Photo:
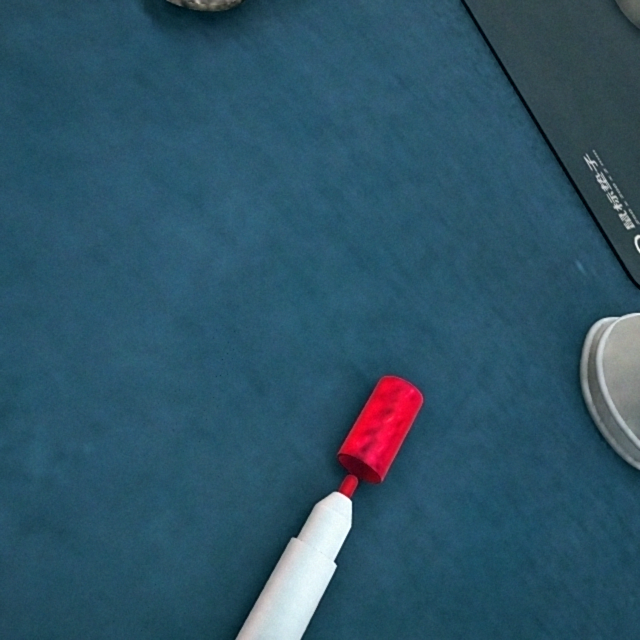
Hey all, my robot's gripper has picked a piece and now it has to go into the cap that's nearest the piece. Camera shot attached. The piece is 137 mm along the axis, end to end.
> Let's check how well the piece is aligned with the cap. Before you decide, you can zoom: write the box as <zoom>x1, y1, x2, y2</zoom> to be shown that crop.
<zoom>280, 410, 420, 550</zoom>
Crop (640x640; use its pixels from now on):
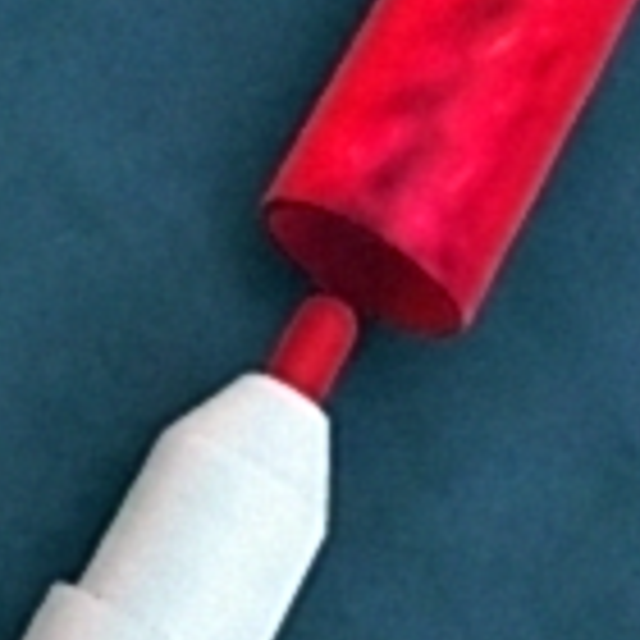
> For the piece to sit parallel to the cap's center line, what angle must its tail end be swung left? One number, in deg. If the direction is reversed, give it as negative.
+1
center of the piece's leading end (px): [337, 303]
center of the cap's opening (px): [359, 271]
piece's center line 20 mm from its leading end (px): [188, 586]
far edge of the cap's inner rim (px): [344, 298]
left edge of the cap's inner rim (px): [270, 217]
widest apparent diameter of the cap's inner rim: 209 px
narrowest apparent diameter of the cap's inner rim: 64 px
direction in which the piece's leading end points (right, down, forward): [0.49, -0.72, 0.49]
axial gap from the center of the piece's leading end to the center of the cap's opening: 2.8 mm
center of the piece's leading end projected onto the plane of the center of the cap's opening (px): [356, 267]
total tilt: 1°
